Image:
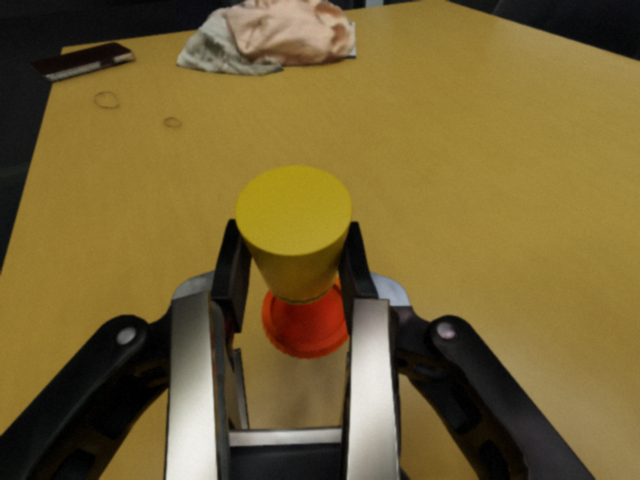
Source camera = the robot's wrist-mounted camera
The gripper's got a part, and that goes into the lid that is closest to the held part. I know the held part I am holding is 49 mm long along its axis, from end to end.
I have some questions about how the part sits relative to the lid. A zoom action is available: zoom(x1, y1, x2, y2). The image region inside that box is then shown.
zoom(100, 130, 380, 410)
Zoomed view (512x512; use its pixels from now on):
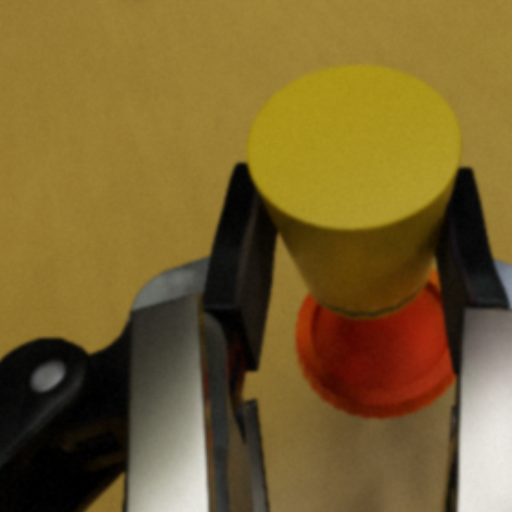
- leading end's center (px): [366, 259]
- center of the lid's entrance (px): [380, 321]
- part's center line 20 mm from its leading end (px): [362, 218]
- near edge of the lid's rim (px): [386, 388]
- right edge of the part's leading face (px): [431, 253]
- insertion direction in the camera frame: [0.01, 0.67, 0.74]
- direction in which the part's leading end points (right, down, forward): [0.00, 0.57, 0.82]
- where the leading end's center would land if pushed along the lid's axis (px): [370, 301]
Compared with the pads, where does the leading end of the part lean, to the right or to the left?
right
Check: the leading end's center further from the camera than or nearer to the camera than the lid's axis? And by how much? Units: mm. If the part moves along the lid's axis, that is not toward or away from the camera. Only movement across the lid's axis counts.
further, 7.1 mm
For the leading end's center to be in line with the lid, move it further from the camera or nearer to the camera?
nearer
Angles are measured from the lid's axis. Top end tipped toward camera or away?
toward
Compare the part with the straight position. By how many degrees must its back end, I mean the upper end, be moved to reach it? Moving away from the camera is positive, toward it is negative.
+7°
